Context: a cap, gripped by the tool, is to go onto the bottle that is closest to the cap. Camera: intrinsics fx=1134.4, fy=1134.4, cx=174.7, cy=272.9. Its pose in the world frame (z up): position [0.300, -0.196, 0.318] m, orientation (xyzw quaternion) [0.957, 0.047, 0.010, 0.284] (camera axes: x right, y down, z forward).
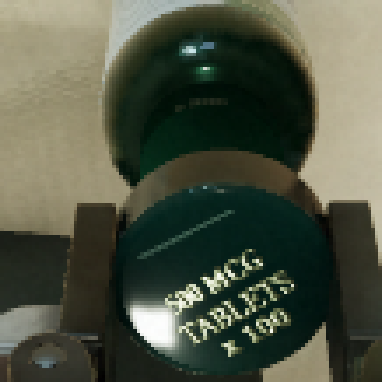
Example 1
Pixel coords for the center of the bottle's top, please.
(211, 170)

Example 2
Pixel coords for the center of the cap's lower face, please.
(221, 246)

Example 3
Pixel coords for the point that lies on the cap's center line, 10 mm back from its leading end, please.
(222, 275)

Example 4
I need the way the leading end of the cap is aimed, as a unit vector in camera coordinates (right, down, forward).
[0.01, -0.54, 0.84]

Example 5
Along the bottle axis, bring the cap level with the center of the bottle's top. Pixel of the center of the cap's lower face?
(216, 158)

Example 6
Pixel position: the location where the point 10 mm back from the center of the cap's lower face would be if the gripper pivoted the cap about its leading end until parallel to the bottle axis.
(222, 276)

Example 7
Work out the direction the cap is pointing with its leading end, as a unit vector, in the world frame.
[0.01, -0.01, -1.00]

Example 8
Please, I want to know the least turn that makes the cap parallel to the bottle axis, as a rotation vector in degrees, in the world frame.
[1, 0, 0]

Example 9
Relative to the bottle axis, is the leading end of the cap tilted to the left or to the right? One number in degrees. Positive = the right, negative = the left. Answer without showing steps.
+0.2

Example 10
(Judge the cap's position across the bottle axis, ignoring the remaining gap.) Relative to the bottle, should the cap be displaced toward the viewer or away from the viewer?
Away from the viewer

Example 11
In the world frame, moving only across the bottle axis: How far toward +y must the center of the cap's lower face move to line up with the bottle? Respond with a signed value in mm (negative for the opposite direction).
-3.0
